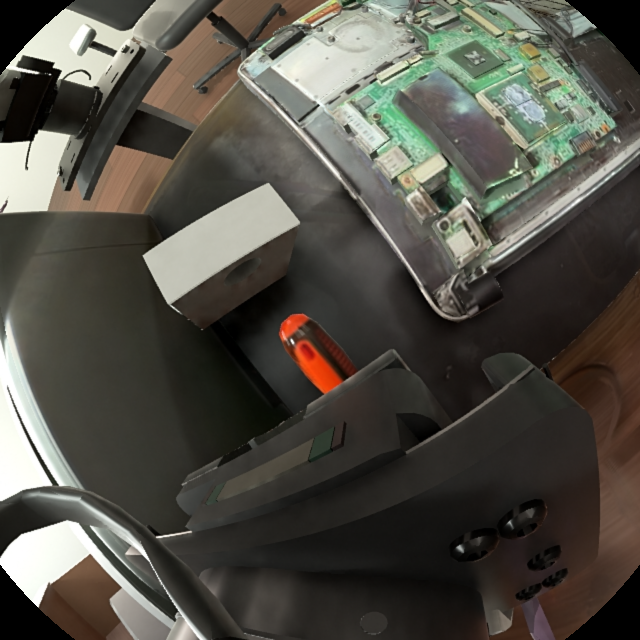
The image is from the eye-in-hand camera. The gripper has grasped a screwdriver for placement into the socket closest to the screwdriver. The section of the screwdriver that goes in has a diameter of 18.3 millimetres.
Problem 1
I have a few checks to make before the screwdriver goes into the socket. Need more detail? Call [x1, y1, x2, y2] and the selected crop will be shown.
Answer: [190, 210, 410, 430]
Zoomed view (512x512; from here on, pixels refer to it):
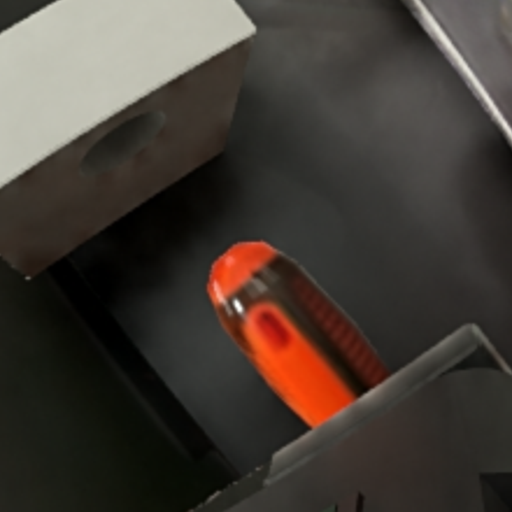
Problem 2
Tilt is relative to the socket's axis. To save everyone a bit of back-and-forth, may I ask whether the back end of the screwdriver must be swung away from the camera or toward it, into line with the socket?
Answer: Toward
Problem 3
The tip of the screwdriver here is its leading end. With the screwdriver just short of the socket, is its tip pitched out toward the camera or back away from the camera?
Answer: Out toward the camera
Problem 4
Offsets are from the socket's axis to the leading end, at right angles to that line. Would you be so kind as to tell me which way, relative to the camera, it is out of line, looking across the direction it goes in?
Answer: Toward the camera
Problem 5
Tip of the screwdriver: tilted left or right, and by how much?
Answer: Left by 5°
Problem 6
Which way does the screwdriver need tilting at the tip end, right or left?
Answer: Right
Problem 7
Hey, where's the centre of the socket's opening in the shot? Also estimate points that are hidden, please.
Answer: [122, 144]
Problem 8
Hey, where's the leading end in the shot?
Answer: [224, 253]
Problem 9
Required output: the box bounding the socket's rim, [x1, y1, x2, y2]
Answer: [78, 111, 165, 176]
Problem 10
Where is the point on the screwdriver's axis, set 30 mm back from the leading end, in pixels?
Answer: [332, 376]
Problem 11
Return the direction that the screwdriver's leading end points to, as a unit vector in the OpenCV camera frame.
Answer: [-0.65, -0.76, -0.09]
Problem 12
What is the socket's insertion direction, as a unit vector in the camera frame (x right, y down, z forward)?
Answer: [-0.59, -0.81, 0.03]
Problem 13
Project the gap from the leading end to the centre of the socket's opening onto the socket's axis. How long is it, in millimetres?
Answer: 29 mm
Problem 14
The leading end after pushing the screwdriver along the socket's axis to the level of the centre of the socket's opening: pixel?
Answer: [135, 126]
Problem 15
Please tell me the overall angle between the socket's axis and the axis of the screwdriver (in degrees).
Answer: 8 degrees
